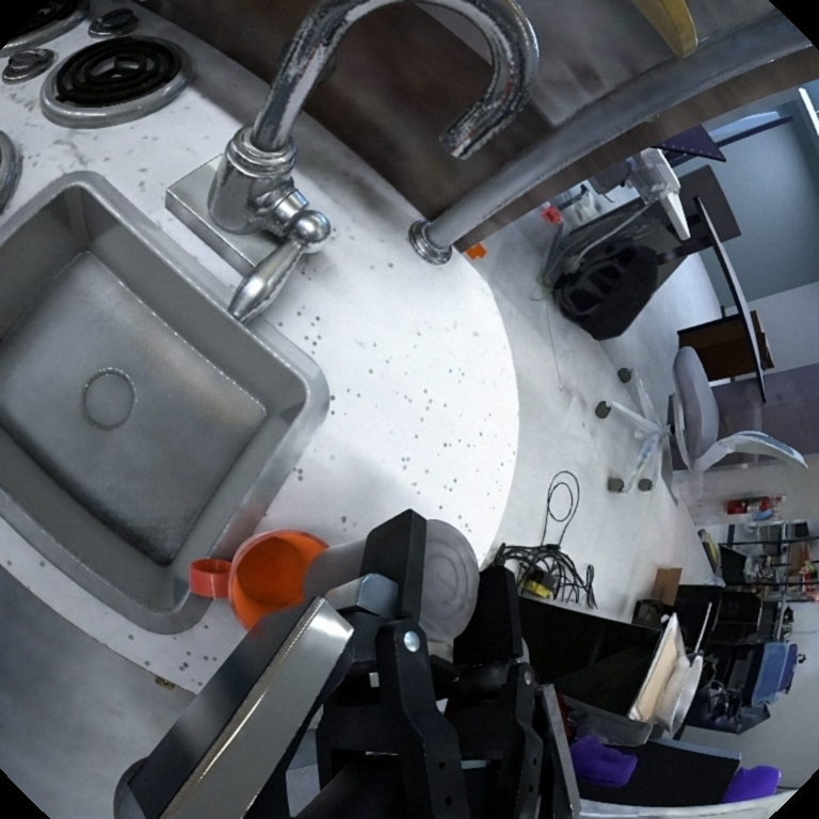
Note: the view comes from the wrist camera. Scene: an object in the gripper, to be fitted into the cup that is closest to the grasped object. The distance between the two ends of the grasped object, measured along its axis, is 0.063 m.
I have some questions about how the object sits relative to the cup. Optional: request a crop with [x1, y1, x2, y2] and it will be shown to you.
[160, 420, 510, 770]
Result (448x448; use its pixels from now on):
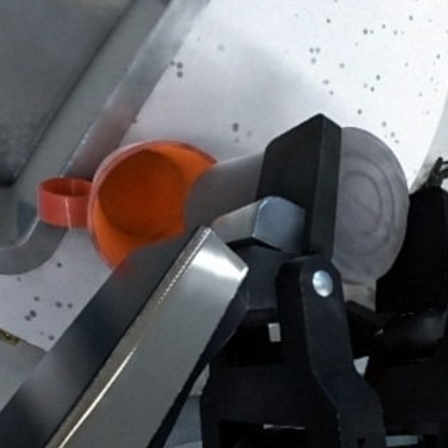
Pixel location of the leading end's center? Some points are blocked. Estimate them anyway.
[236, 219]
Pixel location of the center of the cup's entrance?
[166, 218]
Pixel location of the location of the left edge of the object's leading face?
[181, 225]
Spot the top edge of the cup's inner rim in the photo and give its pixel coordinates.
[164, 146]
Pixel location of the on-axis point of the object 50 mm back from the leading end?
[333, 210]
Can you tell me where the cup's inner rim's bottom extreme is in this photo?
[170, 284]
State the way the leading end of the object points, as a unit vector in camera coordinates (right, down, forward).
[-0.67, 0.41, 0.62]
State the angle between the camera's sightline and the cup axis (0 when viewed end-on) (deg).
22 deg
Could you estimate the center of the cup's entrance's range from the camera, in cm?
18.3 cm
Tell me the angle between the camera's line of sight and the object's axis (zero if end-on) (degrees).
33 deg
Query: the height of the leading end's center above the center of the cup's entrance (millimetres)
13.8 mm
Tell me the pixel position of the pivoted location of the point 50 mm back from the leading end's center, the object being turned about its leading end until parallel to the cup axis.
[312, 265]
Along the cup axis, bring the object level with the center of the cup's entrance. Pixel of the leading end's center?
[221, 210]
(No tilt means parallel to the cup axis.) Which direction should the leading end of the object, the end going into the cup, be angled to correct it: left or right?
right
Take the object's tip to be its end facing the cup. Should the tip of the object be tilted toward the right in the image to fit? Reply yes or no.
yes
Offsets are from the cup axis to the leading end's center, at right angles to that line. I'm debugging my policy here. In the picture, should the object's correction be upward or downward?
Downward
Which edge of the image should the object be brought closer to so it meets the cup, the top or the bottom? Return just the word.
bottom
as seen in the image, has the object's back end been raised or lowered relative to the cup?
it's been raised.
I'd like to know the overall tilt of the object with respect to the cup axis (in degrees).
19 deg
